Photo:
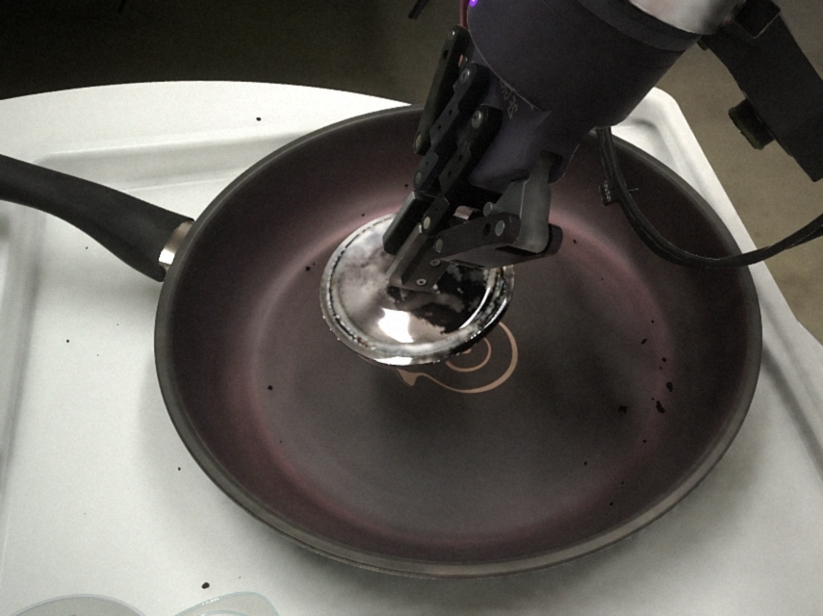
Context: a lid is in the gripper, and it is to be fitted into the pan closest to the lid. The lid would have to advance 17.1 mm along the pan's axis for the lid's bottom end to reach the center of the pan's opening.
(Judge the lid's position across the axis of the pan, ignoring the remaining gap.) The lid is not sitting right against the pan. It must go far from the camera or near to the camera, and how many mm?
Far from the camera, by 11.3 mm.

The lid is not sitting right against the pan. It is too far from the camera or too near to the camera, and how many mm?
Too near to the camera, by 11.3 mm.

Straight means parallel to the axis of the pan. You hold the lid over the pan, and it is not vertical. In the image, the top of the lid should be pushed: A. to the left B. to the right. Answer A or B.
B

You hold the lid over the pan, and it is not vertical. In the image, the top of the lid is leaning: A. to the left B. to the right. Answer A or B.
A

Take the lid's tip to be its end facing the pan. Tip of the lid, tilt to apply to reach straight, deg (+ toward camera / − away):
3°

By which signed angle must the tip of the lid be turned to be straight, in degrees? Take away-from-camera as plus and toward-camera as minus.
-3°
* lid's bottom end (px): x=417, y=282
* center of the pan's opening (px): x=461, y=286
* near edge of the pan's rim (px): x=477, y=562
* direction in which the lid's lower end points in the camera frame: [0.06, 0.58, 0.81]
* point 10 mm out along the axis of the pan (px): x=461, y=273
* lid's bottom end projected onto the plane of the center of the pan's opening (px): x=418, y=304
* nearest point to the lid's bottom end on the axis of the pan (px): x=461, y=264
